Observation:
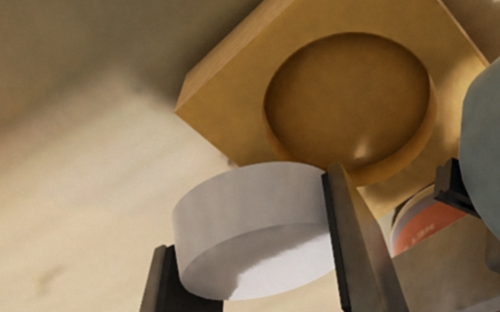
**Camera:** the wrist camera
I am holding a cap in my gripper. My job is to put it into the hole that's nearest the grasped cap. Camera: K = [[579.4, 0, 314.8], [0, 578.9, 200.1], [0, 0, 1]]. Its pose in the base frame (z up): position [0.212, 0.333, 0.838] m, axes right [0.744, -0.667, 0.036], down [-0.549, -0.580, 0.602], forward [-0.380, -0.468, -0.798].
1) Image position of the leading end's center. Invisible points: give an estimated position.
x=255, y=209
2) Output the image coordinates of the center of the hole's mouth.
x=349, y=117
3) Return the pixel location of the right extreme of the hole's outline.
x=436, y=114
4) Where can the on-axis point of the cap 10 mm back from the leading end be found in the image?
x=262, y=237
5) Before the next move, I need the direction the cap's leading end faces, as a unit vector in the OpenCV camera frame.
[-0.25, -0.85, 0.46]
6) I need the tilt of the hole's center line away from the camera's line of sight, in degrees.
29
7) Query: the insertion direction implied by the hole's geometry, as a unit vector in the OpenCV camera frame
[-0.04, -0.60, 0.80]
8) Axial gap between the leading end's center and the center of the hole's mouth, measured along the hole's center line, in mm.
15.7 mm
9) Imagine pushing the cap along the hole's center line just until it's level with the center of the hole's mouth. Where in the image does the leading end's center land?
x=258, y=181
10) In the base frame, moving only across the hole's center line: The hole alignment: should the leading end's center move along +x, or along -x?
+x
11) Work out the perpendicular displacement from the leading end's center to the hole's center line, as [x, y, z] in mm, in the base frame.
[38.2, -2.4, 0.0]
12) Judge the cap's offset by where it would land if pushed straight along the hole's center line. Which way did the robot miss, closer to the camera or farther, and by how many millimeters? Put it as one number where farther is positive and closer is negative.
+23.2 mm
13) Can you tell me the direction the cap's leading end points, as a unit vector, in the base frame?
[0.10, 0.44, -0.89]
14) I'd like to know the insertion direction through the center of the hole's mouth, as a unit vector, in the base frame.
[0.00, 0.00, -1.00]
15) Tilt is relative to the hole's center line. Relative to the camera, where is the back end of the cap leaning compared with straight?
Away from the camera
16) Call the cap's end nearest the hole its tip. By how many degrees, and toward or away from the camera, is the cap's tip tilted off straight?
24 degrees, toward the camera.
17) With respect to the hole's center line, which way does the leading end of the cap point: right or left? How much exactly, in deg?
12° left
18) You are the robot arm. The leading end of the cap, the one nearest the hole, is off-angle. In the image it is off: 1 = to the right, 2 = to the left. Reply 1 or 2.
2
